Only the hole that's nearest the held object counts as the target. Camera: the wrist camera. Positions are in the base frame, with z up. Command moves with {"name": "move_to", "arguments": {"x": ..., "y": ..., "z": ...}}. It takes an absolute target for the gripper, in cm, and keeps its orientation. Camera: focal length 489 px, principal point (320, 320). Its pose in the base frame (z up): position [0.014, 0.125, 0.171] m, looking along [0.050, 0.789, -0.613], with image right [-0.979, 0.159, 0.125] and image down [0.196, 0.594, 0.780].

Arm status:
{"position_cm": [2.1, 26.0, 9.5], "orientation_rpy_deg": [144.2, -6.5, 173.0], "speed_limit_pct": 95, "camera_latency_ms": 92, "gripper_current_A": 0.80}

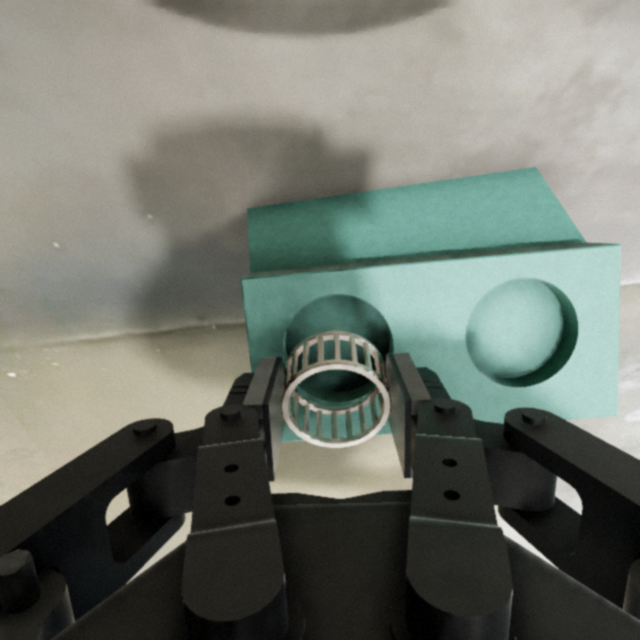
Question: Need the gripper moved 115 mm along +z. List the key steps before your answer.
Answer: Now at [2.1, 26.0, 9.5]
Move by [0.0, 0.0, 11.5]
x: 2.1 + 0.0 = 2.1
y: 26.0 + 0.0 = 26.0
z: 9.5 + 11.5 = 21.0
Final answer: {"name": "move_to", "arguments": {"x": 2.1, "y": 26.0, "z": 21.0}}
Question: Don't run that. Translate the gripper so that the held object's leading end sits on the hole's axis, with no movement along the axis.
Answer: {"name": "move_to", "arguments": {"x": 1.9, "y": 25.6, "z": 9.1}}
